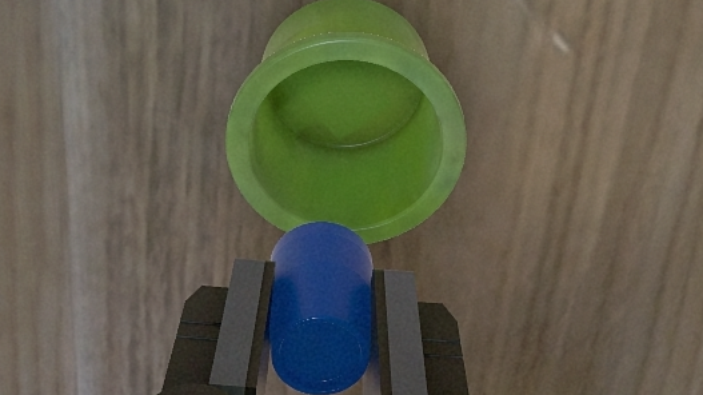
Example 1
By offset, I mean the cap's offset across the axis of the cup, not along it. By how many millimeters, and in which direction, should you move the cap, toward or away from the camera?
3 mm away from the camera
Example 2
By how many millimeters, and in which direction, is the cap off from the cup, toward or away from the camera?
3 mm toward the camera
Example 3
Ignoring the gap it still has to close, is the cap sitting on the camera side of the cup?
Yes
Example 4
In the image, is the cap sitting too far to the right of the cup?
No
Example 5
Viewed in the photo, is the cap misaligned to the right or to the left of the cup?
Left
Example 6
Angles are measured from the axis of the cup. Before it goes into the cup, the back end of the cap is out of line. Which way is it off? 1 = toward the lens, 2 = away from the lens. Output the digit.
1
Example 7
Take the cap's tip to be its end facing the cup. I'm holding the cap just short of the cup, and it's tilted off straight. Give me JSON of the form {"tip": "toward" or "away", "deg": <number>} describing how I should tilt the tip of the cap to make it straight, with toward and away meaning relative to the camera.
{"tip": "toward", "deg": 5}
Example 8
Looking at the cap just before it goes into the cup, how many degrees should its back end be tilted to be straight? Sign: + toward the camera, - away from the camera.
-5°
